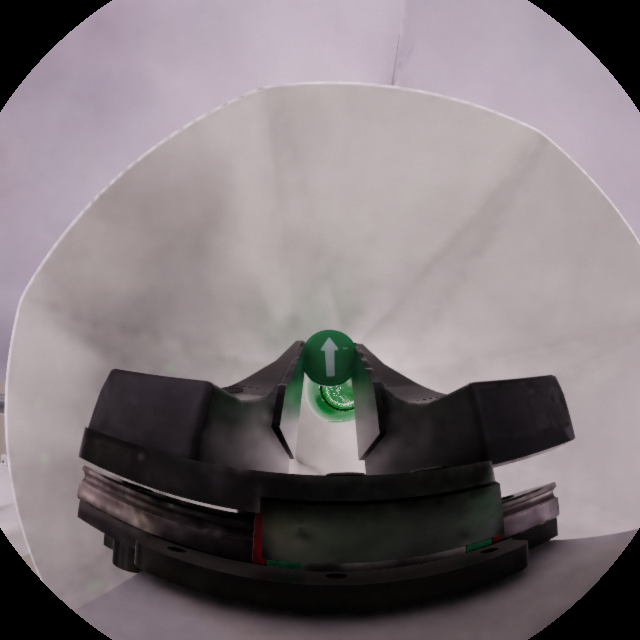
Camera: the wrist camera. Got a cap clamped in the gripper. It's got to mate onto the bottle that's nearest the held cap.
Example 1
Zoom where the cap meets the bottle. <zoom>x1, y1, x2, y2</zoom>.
<zoom>250, 250, 420, 420</zoom>
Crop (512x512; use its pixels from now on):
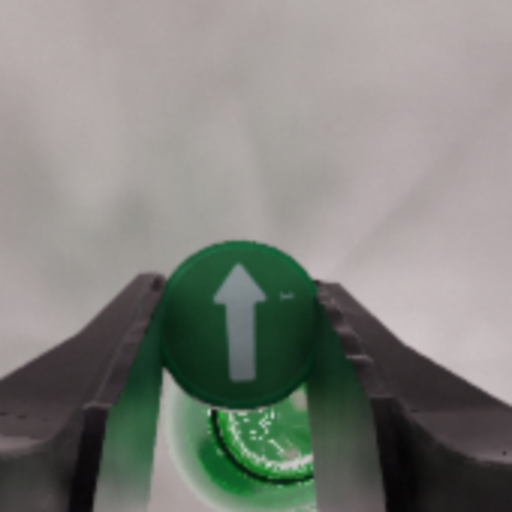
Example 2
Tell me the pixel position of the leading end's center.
(238, 331)
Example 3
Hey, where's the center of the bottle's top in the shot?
(288, 411)
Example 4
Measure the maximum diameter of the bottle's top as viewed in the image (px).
127
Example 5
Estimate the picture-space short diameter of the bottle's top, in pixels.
124
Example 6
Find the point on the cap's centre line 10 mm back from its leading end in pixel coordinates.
(240, 325)
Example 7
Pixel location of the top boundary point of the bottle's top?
(287, 347)
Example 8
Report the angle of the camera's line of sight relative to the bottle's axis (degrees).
4
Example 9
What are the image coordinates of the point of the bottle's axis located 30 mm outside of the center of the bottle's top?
(302, 406)
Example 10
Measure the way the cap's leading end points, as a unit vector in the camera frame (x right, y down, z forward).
[0.01, 0.26, 0.97]
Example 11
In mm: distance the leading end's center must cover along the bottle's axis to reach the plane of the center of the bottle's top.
Unclear when looking along the axis: probably 0 to 13 mm. A side view would help.
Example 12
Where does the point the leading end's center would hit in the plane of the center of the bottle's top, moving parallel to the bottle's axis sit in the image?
(238, 338)
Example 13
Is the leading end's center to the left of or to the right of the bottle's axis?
left
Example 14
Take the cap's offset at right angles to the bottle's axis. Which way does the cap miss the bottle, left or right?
left
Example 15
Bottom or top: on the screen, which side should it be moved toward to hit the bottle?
bottom
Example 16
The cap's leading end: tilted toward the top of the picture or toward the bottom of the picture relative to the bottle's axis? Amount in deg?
1° up
